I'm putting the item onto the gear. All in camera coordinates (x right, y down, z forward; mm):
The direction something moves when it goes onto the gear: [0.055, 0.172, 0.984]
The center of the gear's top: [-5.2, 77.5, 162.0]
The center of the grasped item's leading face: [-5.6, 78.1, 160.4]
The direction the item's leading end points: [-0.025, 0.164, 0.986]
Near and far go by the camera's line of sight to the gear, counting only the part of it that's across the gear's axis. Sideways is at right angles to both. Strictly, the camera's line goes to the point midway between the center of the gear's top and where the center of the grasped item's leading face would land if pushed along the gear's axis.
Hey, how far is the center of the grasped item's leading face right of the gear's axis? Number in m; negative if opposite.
0.0000
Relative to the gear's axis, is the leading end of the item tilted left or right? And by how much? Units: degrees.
Left, 5°
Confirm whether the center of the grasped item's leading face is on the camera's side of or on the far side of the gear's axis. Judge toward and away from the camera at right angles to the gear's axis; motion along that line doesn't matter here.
Far side
